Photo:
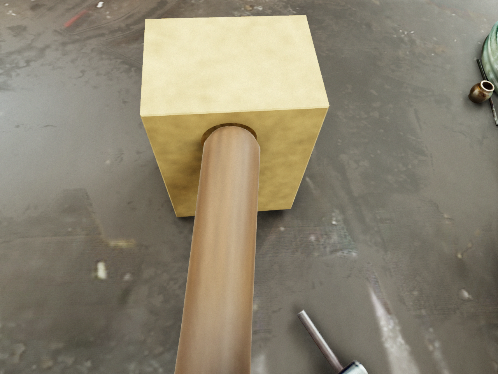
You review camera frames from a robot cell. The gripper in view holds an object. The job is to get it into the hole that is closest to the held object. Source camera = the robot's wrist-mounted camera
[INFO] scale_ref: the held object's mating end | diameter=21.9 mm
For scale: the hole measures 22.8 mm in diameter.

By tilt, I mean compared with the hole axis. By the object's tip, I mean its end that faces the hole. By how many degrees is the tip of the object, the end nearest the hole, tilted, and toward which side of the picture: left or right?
8° to the right
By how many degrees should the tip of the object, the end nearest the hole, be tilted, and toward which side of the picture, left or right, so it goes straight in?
8° to the left
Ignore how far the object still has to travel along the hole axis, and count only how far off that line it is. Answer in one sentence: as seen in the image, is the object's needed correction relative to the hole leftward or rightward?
Its needed correction is leftward.
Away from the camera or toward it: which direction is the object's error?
Toward the camera.
